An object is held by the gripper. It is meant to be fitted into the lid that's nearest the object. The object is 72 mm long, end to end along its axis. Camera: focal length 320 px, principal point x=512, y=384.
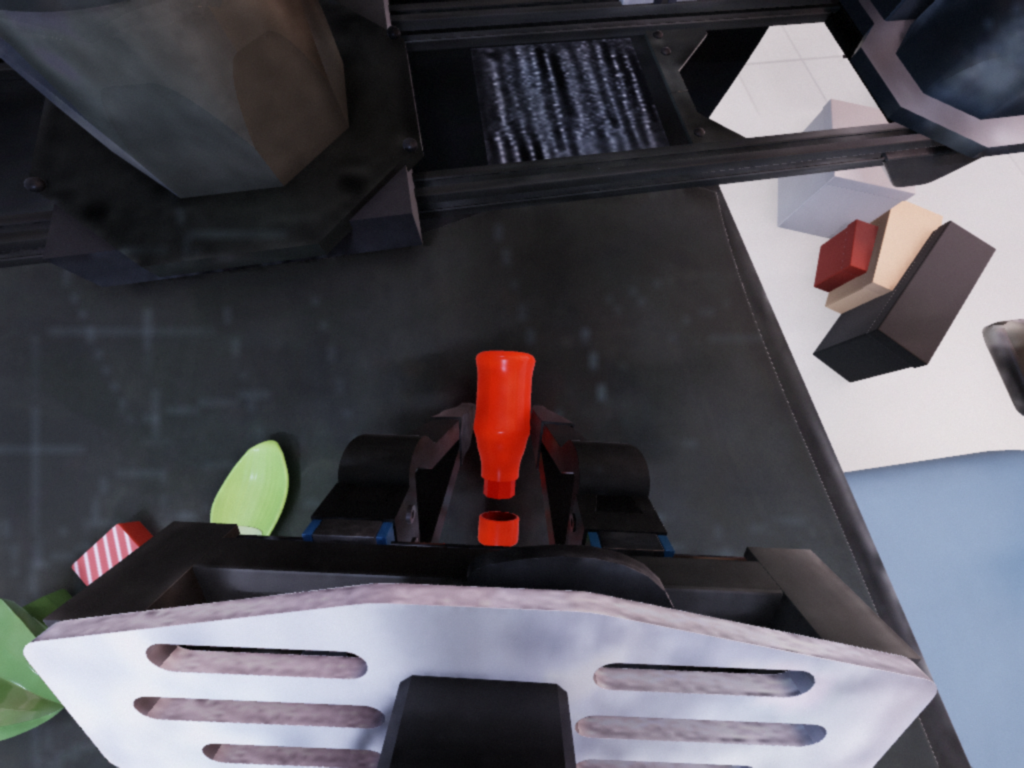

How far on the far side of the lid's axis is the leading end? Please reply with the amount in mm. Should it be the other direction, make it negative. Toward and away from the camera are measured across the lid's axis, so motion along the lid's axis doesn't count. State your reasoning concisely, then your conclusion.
Leading end at x=499, y=494, lid at x=499, y=516
Gap along the axis ≈ 10.9 mm
Pushed straight in, it lands at x=497, y=516
Its miss has a component of 0.8 px towards the camera
Scale that way ≈ 0.52 px/mm
Offset = 0.8 / 0.52 = 1.5 mm
=> -1.5
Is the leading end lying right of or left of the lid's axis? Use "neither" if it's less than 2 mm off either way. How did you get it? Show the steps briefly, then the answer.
Leading end at x=499, y=494, lid at x=499, y=516
Gap along the axis ≈ 10.9 mm
Pushed straight in, it lands at x=497, y=516
Its miss has a component of 1.5 px left
Scale that way ≈ 1.98 px/mm
Offset = 1.5 / 1.98 = 0.8 mm
=> neither
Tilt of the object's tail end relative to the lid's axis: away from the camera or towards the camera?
Towards
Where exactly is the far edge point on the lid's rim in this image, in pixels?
x=499, y=511
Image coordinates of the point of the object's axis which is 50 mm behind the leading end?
x=503, y=395
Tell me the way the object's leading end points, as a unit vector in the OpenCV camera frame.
[-0.05, 1.00, -0.02]
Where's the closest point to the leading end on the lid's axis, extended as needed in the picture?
x=500, y=493
